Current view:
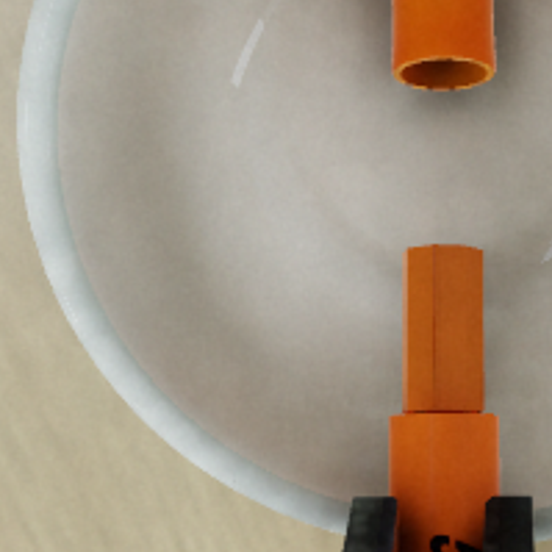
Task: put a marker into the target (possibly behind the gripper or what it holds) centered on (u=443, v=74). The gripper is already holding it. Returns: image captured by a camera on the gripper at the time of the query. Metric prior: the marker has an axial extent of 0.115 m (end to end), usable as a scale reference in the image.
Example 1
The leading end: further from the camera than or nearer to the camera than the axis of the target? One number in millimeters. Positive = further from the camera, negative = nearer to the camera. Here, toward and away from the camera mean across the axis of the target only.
-1.8

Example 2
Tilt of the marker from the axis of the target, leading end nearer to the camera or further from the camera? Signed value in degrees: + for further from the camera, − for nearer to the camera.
0.0

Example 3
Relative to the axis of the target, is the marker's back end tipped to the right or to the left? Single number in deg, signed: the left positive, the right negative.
0.4

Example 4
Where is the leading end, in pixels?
(442, 252)

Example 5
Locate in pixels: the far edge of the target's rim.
(444, 88)

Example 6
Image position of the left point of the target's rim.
(399, 74)

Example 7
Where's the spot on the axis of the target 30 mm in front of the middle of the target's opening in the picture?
(446, 248)

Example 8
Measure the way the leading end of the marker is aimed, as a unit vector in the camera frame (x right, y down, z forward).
[0.00, -0.99, 0.13]

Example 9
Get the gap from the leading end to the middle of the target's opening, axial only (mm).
31.0

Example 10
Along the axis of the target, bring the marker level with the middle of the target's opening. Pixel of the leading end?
(440, 70)
